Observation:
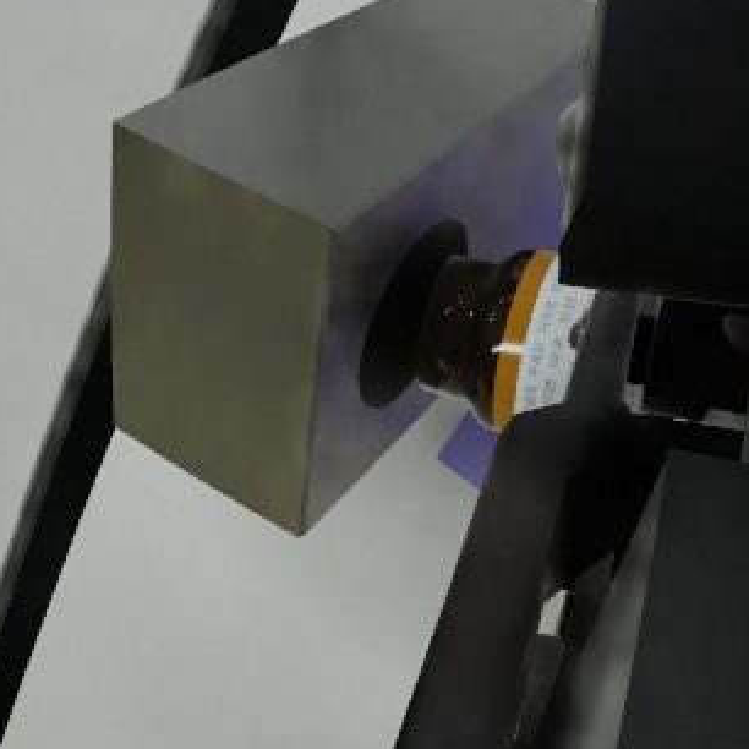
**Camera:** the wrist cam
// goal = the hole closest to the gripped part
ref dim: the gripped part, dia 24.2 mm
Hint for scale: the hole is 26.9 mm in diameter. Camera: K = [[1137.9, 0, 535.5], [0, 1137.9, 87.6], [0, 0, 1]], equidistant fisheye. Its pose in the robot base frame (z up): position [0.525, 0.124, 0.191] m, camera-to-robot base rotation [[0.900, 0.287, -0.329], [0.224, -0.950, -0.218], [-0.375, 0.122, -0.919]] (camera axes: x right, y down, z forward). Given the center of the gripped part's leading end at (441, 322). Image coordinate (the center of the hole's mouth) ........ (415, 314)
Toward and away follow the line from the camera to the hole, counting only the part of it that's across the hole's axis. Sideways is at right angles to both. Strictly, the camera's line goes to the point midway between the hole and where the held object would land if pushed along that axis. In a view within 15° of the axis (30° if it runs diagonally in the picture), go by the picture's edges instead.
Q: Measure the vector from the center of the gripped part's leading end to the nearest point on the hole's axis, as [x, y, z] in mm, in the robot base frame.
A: [0.0, 0.7, 2.5]

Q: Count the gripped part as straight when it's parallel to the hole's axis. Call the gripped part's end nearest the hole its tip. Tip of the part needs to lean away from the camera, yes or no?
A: Yes

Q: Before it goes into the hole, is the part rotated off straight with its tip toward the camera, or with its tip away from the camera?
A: It's rotated with its tip toward the camera.

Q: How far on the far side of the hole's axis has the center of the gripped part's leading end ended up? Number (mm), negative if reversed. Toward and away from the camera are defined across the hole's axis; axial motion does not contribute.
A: +2.5

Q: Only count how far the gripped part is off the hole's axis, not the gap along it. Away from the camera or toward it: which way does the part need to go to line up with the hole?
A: toward

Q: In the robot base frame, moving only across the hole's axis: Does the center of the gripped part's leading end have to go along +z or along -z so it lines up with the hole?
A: +z

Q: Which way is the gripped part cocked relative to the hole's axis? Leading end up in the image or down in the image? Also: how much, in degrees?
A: down, 11 degrees

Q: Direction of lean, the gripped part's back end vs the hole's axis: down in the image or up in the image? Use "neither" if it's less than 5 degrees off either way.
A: up

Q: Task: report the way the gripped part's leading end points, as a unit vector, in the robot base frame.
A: [-0.99, -0.10, 0.13]
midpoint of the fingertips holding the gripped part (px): (700, 358)
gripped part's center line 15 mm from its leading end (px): (552, 348)
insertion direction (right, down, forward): [-0.89, -0.34, 0.32]
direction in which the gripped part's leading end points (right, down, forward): [-0.96, -0.17, 0.22]
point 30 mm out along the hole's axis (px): (627, 410)
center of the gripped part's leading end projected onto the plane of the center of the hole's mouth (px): (423, 314)
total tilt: 11 degrees
